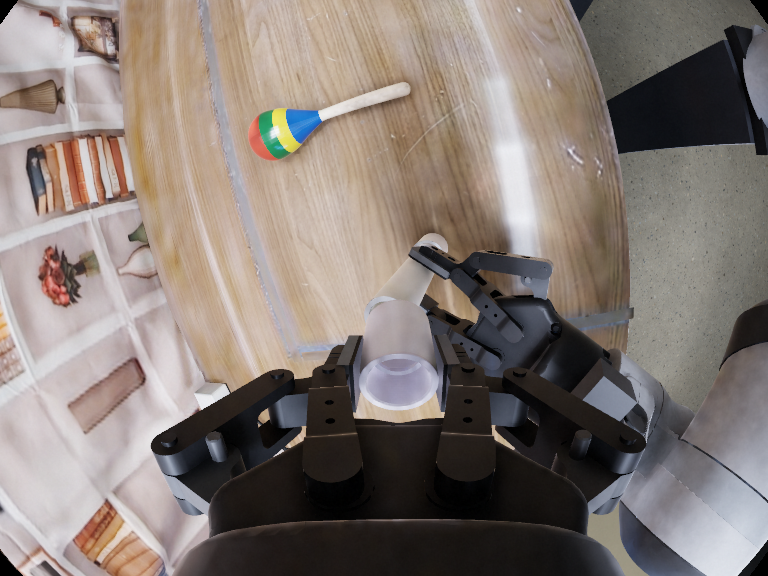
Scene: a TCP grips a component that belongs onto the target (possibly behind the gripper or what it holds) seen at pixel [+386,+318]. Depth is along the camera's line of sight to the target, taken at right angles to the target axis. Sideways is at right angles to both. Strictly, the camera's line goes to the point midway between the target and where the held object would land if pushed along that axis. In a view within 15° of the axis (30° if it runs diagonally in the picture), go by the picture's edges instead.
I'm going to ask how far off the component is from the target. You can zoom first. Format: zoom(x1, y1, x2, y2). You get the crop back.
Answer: zoom(310, 280, 470, 440)
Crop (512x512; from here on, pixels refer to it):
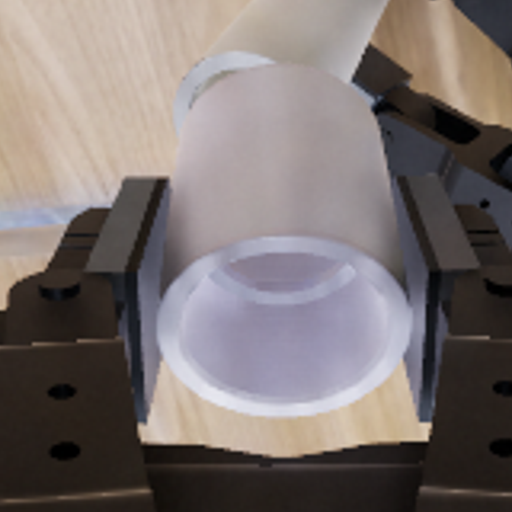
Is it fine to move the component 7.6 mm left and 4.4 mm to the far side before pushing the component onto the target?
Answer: No. Tilt the component's rear end 16° left, pivoting on its leading end. Then make that move, and guide it straight on.
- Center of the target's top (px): [244, 124]
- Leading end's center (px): [280, 151]
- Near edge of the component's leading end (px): [328, 71]
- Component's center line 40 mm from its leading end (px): [283, 315]
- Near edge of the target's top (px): [279, 64]
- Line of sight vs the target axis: 30°
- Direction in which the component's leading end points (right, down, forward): [0.02, -0.45, 0.89]
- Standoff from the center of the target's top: 9.1 mm
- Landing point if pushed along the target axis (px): [292, 128]
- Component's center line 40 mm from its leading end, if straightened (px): [206, 281]
